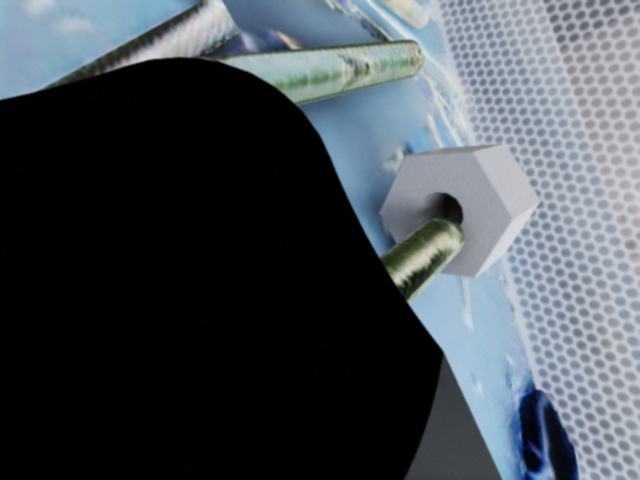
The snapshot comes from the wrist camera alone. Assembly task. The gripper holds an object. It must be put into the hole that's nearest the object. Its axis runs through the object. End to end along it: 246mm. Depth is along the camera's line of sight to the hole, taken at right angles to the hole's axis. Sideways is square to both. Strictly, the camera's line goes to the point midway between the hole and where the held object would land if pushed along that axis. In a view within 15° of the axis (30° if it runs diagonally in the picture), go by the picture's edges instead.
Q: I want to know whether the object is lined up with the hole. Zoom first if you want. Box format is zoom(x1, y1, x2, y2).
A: zoom(330, 160, 500, 330)
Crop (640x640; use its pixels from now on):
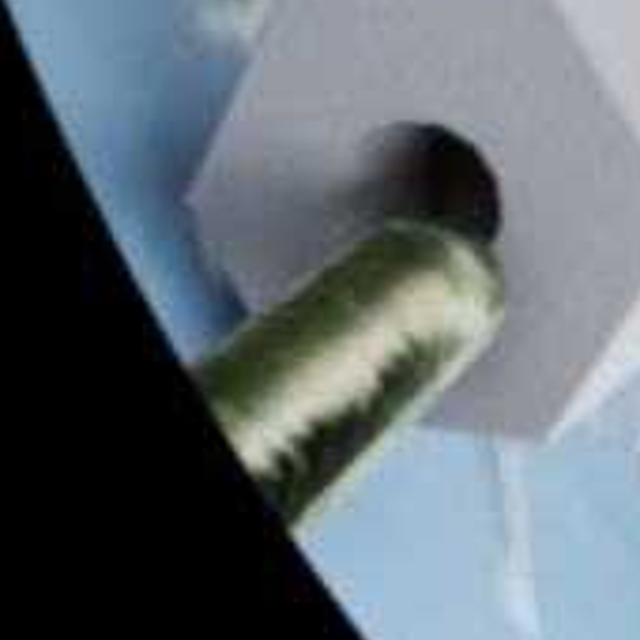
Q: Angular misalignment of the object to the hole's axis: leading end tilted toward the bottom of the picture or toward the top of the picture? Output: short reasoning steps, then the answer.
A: Leading end at (422, 289)
50 mm back along its center line: (280, 417)
If it were straight, that would be at (253, 382)
The difference has a component of 43.1 px toward the bottom of the picture
At about 7.98 px/mm, that's 43.1 / 7.98 = 5.4 mm
Its rear end leans asin(5.4 / 50) = 6° that way, so its leading end points toward the top of the picture
Final answer: up
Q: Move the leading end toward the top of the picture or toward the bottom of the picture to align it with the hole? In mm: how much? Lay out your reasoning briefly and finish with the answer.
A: Leading end at (422, 289), hole at (410, 209)
Gap along the axis ≈ 2.5 mm
Pushed straight in, it lands at (429, 285)
Its miss has a component of 75.9 px toward the bottom of the picture
Scale that way ≈ 6.66 px/mm
Offset = 75.9 / 6.66 = 11.4 mm
Final answer: 11.4 mm up
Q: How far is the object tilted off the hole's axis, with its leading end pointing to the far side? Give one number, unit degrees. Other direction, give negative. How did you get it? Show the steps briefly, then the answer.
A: If it were straight, the object would be seen about 28° from end-on
It's seen about 28° from end-on
Its rear end leans 28 - 28 = 0°
Final answer: 0
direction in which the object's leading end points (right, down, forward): [0.58, -0.33, 0.75]
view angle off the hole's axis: 27°
